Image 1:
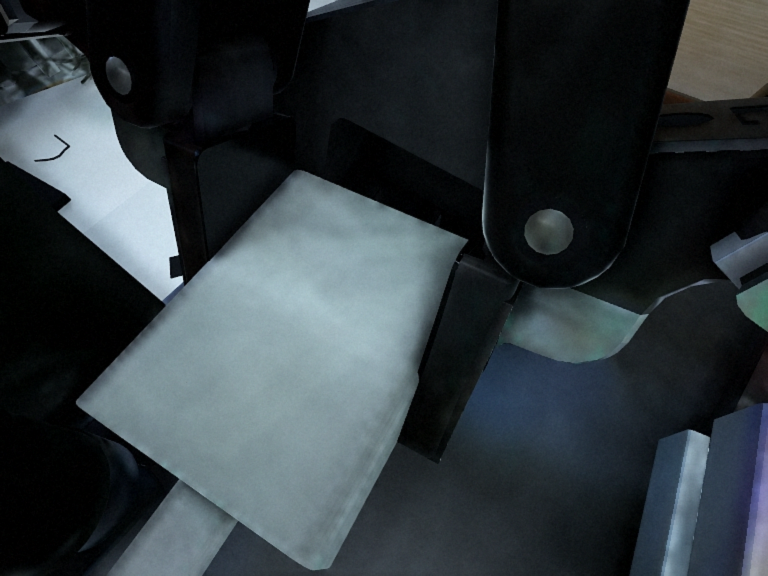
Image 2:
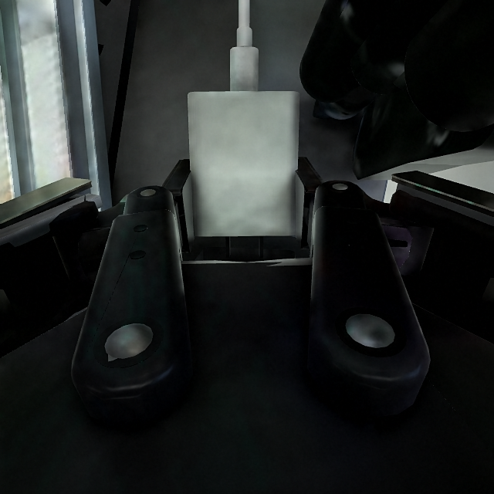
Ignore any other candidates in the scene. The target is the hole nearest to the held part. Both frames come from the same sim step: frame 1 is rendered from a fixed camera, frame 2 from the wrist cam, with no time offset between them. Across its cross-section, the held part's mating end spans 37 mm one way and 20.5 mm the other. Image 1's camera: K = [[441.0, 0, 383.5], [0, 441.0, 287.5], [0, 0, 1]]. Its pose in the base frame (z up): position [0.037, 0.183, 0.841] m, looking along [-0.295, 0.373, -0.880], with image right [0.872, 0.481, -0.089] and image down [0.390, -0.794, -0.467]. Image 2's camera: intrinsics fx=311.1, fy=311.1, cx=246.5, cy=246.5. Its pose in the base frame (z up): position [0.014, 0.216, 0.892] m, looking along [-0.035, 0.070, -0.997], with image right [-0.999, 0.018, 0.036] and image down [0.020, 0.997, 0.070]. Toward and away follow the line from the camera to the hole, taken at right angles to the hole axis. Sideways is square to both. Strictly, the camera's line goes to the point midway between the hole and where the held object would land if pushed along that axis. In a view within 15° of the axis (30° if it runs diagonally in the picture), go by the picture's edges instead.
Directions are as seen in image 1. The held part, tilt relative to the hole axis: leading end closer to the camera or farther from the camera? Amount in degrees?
10.7 degrees closer
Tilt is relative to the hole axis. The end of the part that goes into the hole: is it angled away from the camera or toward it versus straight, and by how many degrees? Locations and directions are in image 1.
Toward the camera, 10.7°
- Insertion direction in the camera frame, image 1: [0.49, -0.62, 0.62]
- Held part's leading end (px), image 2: [244, 256]
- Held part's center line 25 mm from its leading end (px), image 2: [244, 189]
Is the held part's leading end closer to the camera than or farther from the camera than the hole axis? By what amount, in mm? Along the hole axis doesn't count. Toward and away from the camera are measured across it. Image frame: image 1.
0.3 mm closer
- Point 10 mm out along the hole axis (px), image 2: [245, 233]
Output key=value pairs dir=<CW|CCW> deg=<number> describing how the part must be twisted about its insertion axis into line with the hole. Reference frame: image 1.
dir=CW deg=7.8
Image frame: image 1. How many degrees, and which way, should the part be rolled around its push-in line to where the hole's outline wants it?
7.8° clockwise.
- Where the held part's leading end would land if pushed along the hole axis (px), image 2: [244, 258]
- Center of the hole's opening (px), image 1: [407, 206]
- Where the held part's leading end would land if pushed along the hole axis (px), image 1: [409, 205]
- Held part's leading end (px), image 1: [407, 208]
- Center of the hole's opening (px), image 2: [245, 258]
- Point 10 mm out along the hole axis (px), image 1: [382, 234]
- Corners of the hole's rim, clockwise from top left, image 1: [332, 111], [522, 211], [474, 289], [320, 201]
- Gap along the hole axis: 1.0 mm
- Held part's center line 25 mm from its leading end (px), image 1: [335, 309]
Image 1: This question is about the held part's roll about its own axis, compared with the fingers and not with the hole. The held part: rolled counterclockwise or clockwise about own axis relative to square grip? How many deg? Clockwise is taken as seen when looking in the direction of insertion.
0.7 degrees clockwise
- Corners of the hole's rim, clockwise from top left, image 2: [204, 246], [295, 250], [295, 273], [189, 267]
